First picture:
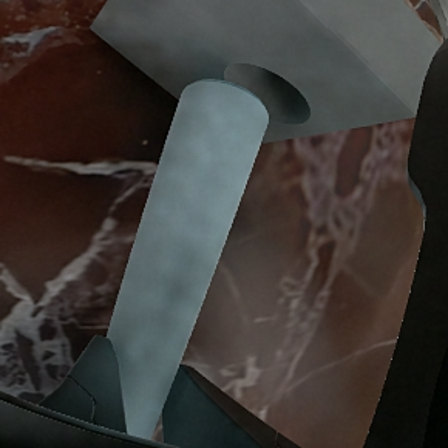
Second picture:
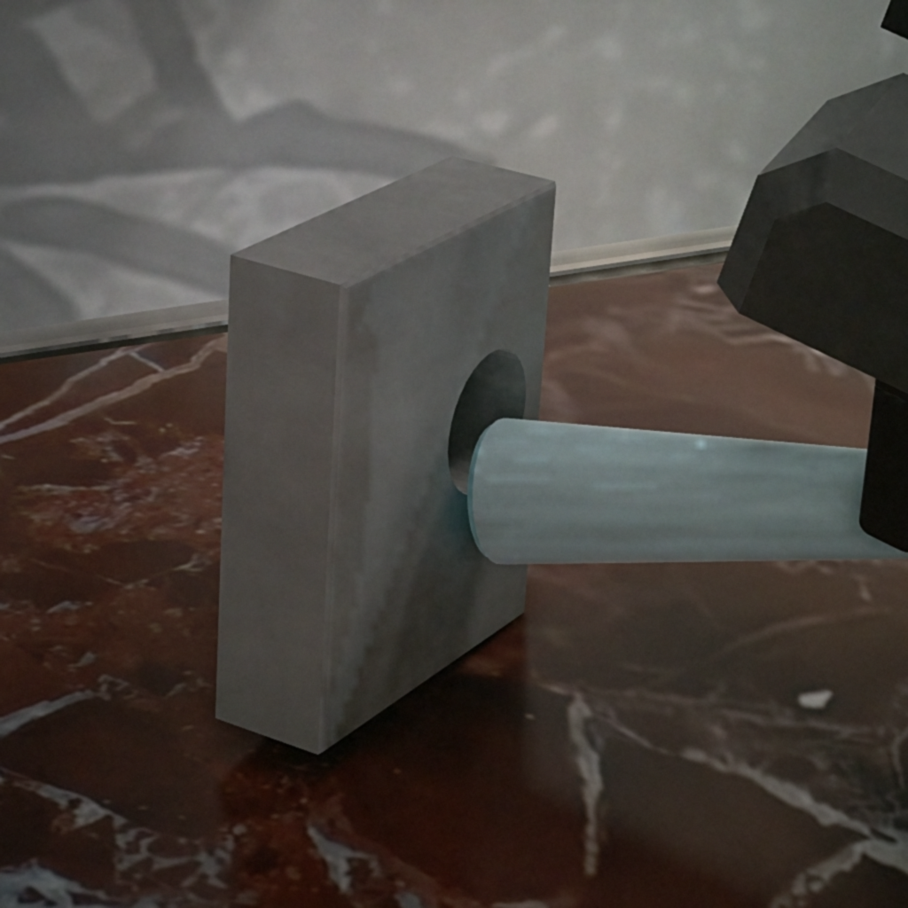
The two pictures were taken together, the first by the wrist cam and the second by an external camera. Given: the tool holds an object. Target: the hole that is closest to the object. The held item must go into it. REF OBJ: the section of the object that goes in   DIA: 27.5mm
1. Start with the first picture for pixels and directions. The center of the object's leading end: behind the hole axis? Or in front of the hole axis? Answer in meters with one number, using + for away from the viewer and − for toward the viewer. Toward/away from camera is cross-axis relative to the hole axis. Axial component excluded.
+0.0085

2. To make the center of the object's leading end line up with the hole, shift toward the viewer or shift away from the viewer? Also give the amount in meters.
Toward, 0.0085 m

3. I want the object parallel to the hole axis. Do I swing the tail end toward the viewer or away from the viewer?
Away

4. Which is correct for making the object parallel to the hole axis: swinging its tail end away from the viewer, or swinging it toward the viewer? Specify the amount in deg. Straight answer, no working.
Away, 8 degrees

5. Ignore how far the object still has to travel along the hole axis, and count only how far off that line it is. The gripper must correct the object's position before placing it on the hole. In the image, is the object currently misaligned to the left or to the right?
To the left

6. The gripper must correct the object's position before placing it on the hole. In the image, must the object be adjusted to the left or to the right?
To the right

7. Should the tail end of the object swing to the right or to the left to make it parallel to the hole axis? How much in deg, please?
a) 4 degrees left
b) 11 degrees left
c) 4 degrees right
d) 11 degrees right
b
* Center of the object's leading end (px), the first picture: (227, 101)
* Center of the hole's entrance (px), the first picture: (266, 95)
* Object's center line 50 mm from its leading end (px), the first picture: (174, 254)
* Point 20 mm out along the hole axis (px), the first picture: (233, 151)
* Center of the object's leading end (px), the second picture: (487, 490)
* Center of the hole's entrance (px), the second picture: (487, 422)
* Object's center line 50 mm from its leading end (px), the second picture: (738, 499)
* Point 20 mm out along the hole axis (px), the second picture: (579, 448)
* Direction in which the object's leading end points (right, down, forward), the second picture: [-0.91, -0.03, 0.41]
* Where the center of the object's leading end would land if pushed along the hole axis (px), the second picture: (468, 484)
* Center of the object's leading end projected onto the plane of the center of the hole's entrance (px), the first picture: (234, 90)
